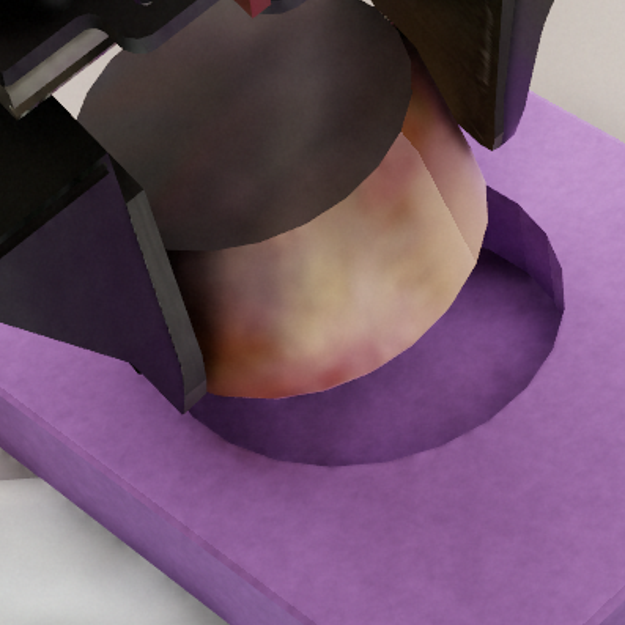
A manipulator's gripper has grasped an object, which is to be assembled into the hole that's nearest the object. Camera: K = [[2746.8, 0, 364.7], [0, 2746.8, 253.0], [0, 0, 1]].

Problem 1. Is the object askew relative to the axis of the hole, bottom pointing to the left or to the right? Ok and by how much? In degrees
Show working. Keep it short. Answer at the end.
Bottom at [301, 250]
30 mm back along its center line: [239, 111]
If it were straight, that would be at [267, 95]
The difference has a component of 30.6 px to the left
At about 7.45 px/mm, that's 30.6 / 7.45 = 4.1 mm
Its upper end leans asin(4.1 / 30) = 8° that way, so its bottom points to the right
So: right, 8°
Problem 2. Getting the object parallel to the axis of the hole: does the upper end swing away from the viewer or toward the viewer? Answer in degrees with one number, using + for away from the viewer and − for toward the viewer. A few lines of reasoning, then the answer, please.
If it were straight, the object would be seen about 45° from end-on
It's seen about 43° from end-on
Its upper end leans 45 - 43 = 2° toward the viewer, so its bottom points away from the viewer
So: 2
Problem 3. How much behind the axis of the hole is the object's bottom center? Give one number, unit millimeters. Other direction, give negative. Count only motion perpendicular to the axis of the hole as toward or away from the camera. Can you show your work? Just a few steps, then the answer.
Bottom at [301, 250], hole at [359, 307]
Gap along the axis ≈ 5.1 mm
Pushed straight in, it lands at [306, 274]
Its miss has a component of 42.7 px away from the viewer
Scale that way ≈ 5.03 px/mm
Offset = 42.7 / 5.03 = 8.5 mm
So: 8.5
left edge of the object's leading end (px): [122, 305]
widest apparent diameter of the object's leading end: 379 px
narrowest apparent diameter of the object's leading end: 277 px
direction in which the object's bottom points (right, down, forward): [0.26, 0.62, 0.74]
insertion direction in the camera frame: [0.13, 0.69, 0.71]
